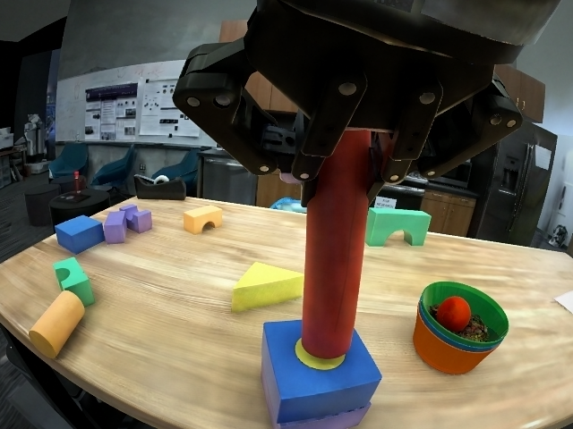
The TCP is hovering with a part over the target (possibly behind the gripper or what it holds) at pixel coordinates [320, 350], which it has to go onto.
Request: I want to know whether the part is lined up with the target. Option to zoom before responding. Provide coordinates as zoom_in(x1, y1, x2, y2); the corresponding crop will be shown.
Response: zoom_in(210, 170, 450, 410)
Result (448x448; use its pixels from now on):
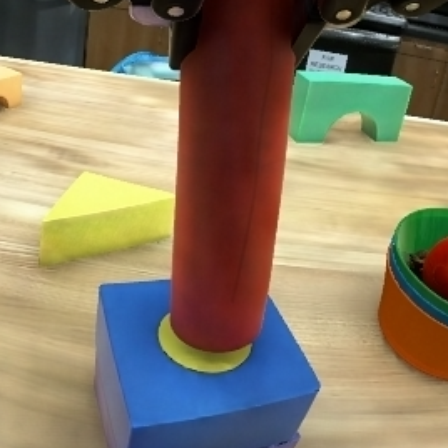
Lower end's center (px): (215, 322)
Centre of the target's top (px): (205, 336)
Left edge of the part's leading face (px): (170, 314)
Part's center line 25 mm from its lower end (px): (221, 274)
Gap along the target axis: 5 mm
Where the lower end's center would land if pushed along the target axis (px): (213, 330)
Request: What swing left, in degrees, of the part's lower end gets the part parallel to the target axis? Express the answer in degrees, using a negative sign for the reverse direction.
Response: +6
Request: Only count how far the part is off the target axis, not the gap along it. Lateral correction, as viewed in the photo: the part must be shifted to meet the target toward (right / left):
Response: Left
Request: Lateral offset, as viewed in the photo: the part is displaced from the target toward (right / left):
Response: Right
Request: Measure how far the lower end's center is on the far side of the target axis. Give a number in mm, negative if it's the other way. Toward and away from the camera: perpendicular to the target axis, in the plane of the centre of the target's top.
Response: +4
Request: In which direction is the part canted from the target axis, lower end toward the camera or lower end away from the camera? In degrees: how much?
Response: Toward, 2 degrees
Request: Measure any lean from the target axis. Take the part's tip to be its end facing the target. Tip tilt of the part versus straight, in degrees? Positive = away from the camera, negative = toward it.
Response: -2°
